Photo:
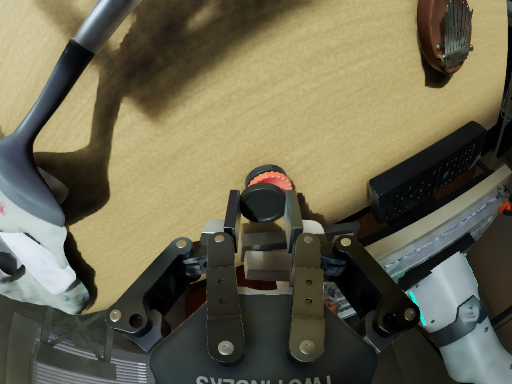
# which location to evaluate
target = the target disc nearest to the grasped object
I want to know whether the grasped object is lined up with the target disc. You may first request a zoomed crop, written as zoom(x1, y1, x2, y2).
zoom(220, 130, 330, 240)
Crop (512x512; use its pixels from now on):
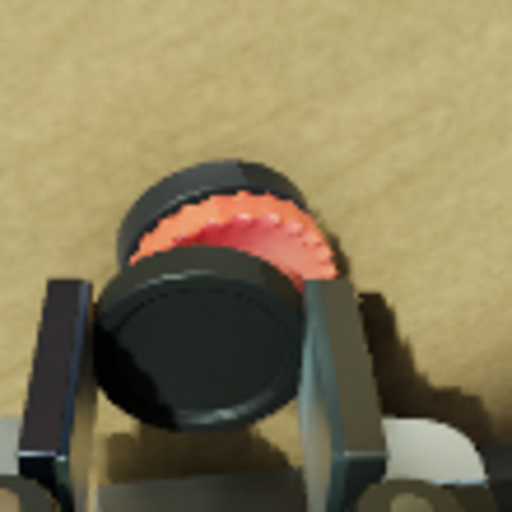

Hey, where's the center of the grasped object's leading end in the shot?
(200, 329)

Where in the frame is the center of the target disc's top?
(235, 299)

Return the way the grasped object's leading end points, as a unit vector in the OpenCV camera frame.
[0.02, -0.65, 0.76]

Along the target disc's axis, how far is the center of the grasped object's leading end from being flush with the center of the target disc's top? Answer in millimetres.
6 mm

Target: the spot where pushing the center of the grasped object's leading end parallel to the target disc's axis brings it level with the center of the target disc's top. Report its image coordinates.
(193, 302)

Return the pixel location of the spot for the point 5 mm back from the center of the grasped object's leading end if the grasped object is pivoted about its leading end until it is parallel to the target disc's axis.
(207, 353)

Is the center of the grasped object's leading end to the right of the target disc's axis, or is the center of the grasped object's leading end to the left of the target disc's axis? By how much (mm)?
left, 6 mm

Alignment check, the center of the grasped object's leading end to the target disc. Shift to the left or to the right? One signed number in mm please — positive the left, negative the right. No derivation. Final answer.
-6

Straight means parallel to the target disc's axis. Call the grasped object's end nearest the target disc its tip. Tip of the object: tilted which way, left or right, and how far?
10° to the right

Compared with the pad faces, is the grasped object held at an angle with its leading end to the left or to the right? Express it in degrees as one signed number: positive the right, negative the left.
0

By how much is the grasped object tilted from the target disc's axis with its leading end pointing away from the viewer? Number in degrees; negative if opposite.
6

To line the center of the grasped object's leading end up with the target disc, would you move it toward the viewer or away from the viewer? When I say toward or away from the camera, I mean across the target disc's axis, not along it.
away

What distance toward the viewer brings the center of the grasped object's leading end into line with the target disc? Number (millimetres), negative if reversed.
-2

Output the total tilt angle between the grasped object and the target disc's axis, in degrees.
12 degrees
